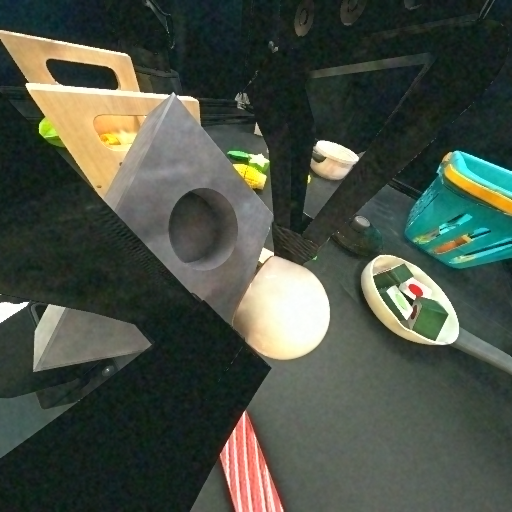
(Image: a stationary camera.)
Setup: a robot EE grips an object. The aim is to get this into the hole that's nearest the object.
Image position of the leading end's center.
(255, 290)
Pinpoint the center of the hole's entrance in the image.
(210, 231)
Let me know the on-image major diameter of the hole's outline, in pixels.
83
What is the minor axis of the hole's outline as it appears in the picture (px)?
69
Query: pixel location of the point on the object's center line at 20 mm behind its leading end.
(296, 315)
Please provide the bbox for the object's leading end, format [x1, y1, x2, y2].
[229, 254, 274, 329]
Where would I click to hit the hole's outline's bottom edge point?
(199, 270)
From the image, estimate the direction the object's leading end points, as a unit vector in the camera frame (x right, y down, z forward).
[-0.85, -0.44, 0.28]
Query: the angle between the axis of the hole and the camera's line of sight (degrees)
38
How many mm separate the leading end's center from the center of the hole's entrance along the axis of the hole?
29 mm
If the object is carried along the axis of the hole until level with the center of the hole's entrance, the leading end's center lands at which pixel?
(214, 274)
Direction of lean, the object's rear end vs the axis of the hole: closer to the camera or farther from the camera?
Farther
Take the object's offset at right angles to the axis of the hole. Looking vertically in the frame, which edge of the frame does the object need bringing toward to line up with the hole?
The top edge
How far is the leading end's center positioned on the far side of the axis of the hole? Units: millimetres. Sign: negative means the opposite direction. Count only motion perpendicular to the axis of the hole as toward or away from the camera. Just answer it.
10
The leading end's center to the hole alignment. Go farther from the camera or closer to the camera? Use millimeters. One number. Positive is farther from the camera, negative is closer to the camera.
-10
